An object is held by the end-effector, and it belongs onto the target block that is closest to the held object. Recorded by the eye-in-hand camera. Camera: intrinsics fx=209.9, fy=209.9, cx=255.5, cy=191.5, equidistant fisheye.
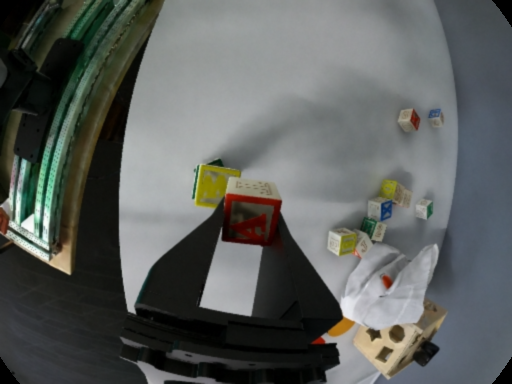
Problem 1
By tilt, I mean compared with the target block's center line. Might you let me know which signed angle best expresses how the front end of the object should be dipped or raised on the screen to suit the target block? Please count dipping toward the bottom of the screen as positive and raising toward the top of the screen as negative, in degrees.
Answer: +12°

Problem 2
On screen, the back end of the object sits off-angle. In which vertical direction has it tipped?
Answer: Down

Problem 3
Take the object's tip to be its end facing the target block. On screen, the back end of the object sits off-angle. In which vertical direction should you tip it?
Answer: Up

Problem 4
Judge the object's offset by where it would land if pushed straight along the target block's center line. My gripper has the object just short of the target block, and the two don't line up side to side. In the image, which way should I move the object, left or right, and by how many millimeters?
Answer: Left, 19.4 mm

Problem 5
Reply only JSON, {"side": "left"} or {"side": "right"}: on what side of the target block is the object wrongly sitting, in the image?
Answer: {"side": "right"}

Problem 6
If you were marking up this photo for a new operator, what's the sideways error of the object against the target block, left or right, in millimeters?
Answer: Right, 19.4 mm

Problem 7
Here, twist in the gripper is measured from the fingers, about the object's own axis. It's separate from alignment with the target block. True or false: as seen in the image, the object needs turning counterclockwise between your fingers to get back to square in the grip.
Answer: False

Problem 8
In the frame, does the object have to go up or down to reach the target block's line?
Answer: It has to go up in the frame.

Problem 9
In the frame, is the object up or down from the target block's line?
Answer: It's down from the line in the frame.

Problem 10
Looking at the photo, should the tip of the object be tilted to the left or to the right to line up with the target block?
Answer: To the left.

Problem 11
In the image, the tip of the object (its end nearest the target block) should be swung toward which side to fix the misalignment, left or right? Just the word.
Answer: left

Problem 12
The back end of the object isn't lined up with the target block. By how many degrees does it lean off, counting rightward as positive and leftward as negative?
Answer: -13°

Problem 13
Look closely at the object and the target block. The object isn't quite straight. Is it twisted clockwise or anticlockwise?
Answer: anticlockwise
